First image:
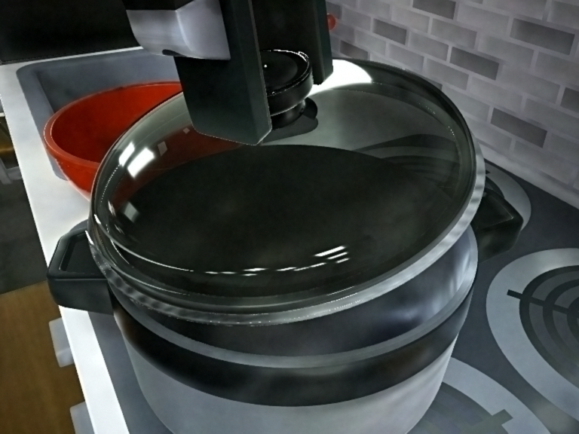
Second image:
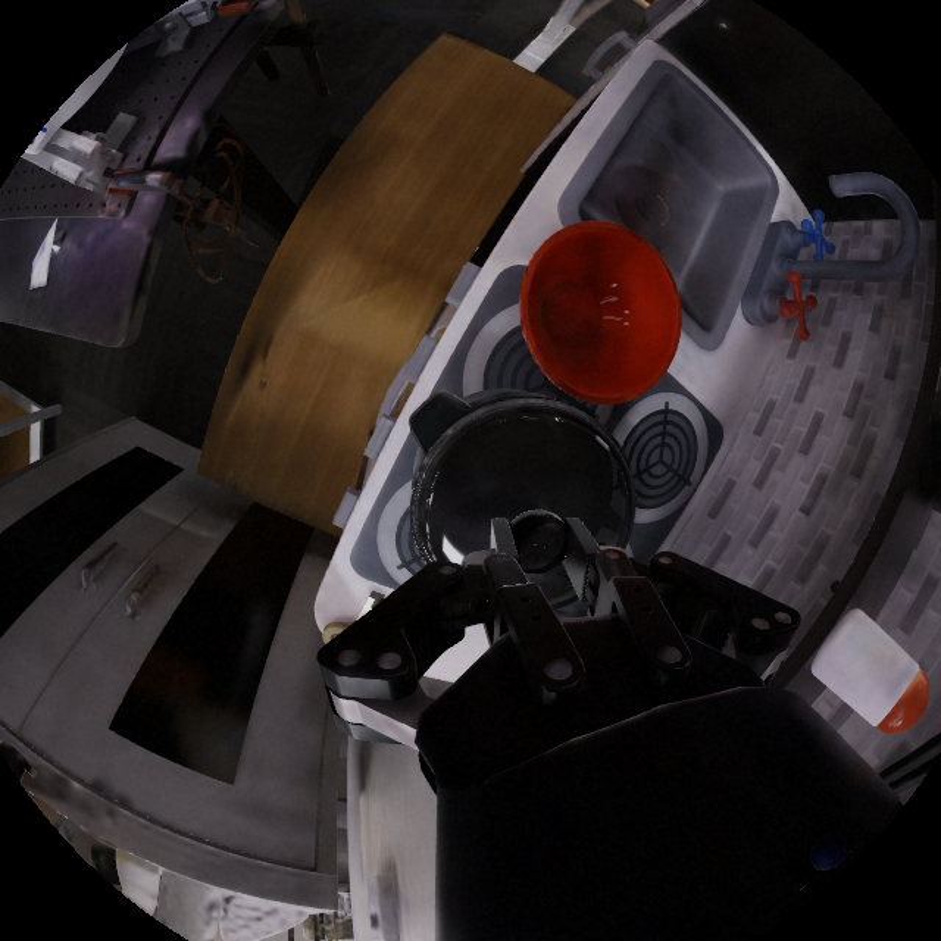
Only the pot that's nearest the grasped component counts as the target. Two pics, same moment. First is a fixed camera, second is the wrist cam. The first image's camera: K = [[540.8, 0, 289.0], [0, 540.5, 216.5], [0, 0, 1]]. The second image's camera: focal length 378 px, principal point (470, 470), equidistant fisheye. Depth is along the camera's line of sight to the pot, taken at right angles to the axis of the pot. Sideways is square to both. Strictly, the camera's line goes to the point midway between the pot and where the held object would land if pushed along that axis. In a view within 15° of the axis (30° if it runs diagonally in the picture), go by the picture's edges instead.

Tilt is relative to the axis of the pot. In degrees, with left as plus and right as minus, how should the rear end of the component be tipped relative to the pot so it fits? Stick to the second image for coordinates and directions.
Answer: -6°
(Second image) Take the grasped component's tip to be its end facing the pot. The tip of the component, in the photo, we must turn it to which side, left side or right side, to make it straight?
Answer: left
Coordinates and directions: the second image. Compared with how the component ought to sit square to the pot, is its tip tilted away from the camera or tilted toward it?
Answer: Away from the camera
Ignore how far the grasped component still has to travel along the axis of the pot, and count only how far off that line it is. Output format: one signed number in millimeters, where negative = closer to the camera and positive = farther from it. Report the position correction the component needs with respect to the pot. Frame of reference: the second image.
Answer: 1.3
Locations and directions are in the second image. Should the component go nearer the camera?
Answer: No
